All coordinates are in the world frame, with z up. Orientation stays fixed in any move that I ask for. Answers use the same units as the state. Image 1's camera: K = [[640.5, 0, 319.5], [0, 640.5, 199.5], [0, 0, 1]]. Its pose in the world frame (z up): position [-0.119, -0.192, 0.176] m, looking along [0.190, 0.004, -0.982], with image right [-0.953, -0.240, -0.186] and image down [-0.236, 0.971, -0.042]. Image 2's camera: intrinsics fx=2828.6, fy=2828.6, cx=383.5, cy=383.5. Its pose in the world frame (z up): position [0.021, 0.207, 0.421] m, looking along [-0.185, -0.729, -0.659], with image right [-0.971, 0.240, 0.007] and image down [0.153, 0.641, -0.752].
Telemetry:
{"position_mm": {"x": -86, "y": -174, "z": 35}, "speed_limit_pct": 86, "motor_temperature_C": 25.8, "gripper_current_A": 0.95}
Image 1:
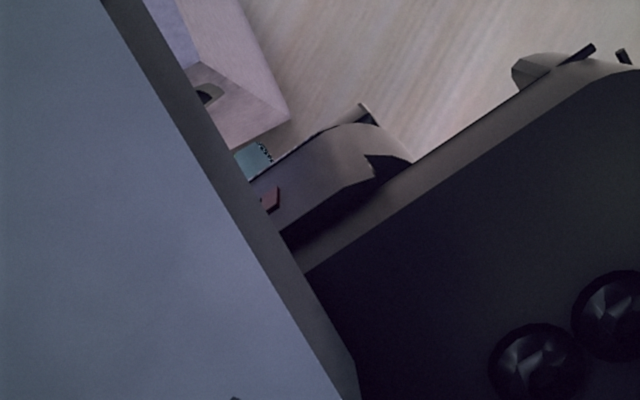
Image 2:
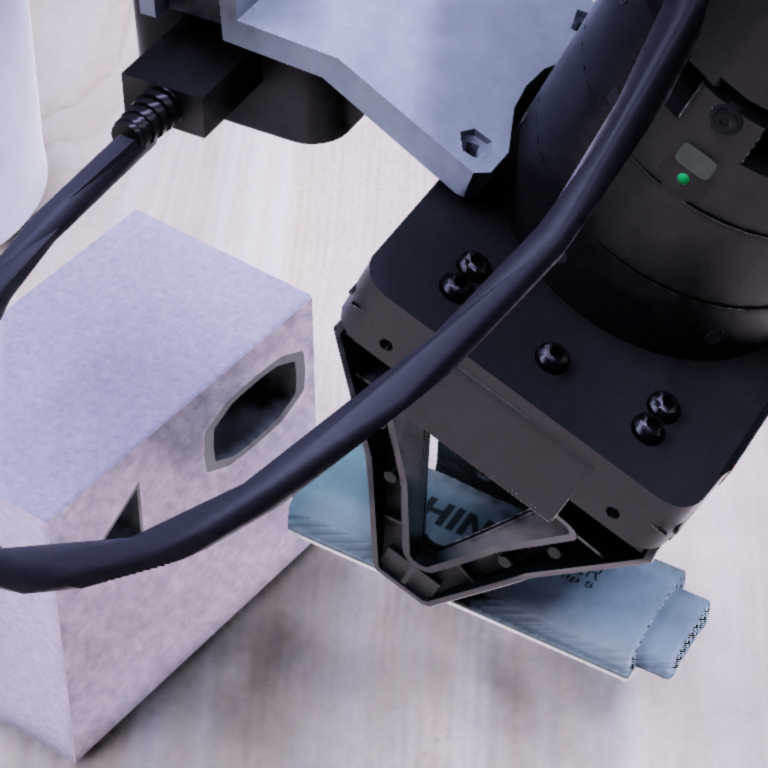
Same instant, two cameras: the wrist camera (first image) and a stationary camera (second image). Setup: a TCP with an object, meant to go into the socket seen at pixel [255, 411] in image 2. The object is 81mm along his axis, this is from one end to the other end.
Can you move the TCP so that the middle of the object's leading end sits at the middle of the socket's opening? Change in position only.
{"x": 11, "y": -7, "z": 15}

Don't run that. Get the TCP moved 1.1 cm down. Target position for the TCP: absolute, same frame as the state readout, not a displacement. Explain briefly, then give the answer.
Now at {"x": -86, "y": -174, "z": 35}
Move by {"x": 0, "y": 0, "z": -11}
x: -86 + 0 = -86
y: -174 + 0 = -174
z: 35 - 11 = 24
Answer: {"x": -86, "y": -174, "z": 24}
